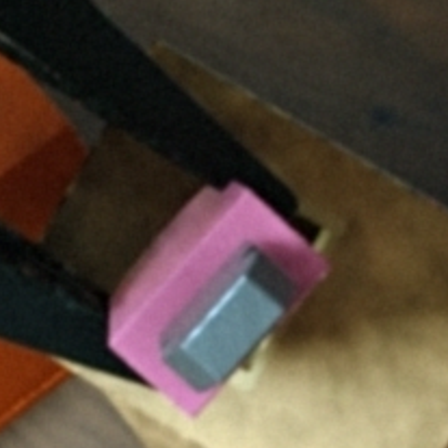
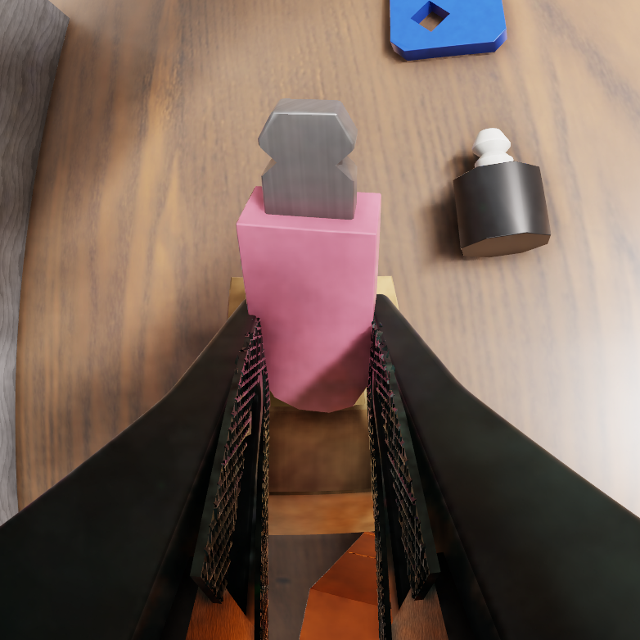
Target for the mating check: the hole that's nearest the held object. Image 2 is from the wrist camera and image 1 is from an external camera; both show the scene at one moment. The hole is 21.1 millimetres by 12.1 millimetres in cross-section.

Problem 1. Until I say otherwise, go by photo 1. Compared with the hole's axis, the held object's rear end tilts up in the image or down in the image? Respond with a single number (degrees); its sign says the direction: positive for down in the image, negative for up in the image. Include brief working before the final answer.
Leading end at (197, 259)
50 mm back along its center line: (225, 314)
If it were straight, that would be at (160, 312)
The difference has a component of 2.5 px down in the image
At about 10.98 px/mm, that's 2.5 / 10.98 = 0.2 mm
Its rear end leans asin(0.2 / 50) = 0° that way
So: 0

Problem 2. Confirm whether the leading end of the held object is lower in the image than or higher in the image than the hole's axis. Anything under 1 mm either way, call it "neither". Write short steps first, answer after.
Leading end at (197, 259), hole at (249, 279)
Gap along the axis ≈ 8.5 mm
Pushed straight in, it lands at (201, 253)
Its miss has a component of 26.4 px up in the image
Scale that way ≈ 7.73 px/mm
Offset = 26.4 / 7.73 = 3.4 mm
So: higher

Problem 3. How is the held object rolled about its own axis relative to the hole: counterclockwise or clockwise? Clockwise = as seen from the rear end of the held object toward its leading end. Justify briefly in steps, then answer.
Across its leading end, its midline runs from (168, 290) to (225, 227)
Matched to the hole, that would run from (175, 296) to (218, 222)
So it's rolled about 12° clockwise
So: clockwise

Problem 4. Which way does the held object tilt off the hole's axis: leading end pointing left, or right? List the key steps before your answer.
Leading end at (197, 259)
50 mm back along its center line: (225, 314)
If it were straight, that would be at (160, 312)
The difference has a component of 64.9 px right
At about 10.99 px/mm, that's 64.9 / 10.99 = 5.9 mm
Its rear end leans asin(5.9 / 50) = 7° that way, so its leading end points left
So: left

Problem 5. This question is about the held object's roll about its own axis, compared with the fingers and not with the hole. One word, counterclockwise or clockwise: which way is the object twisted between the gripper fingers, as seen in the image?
clockwise
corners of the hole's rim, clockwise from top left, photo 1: (250, 185), (332, 233), (248, 373), (167, 325)
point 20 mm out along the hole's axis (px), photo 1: (244, 298)
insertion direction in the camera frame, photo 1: [0.06, -0.03, 1.00]
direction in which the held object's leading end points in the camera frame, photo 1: [-0.06, -0.03, 1.00]
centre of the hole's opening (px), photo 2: (314, 382)
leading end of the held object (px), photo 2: (318, 389)
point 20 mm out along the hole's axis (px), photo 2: (317, 327)
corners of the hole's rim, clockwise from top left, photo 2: (266, 360), (359, 359), (365, 404), (265, 406)
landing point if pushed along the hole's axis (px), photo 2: (317, 410)
